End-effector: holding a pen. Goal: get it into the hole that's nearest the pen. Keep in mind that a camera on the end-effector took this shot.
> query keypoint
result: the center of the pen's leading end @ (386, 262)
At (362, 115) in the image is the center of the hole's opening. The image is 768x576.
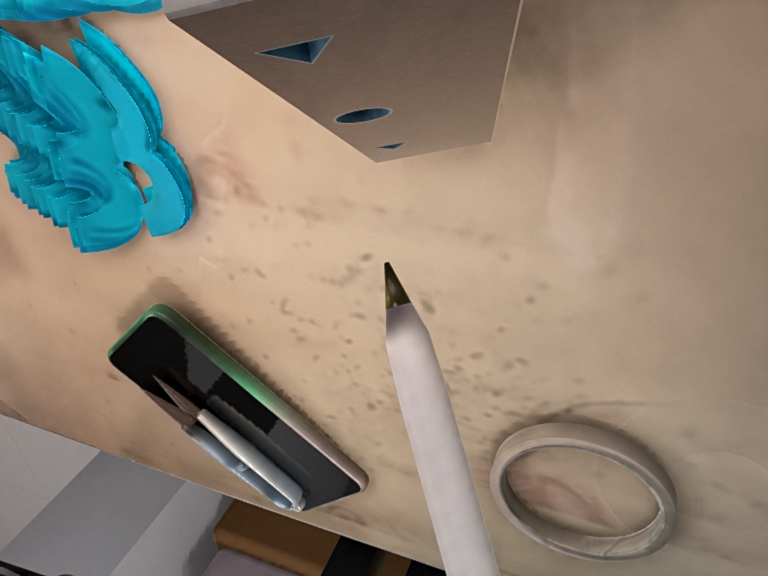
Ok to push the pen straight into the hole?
No. Tilt the pen's rear end 6° left and 9° away from the camera, pivoting on its leading end. Move the pen 1.6 mm towards the camera. Then slide it straight in.
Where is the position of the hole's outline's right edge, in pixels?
(390, 111)
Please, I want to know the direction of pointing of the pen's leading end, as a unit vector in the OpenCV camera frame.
[-0.27, -0.96, 0.08]
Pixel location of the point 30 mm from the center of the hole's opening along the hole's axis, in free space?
(386, 257)
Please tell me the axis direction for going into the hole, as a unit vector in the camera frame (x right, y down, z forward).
[-0.16, -0.98, -0.07]
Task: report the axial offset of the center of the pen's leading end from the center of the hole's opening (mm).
31.2 mm
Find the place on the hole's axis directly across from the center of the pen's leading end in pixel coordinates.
(386, 262)
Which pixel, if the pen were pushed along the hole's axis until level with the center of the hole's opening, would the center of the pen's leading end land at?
(362, 117)
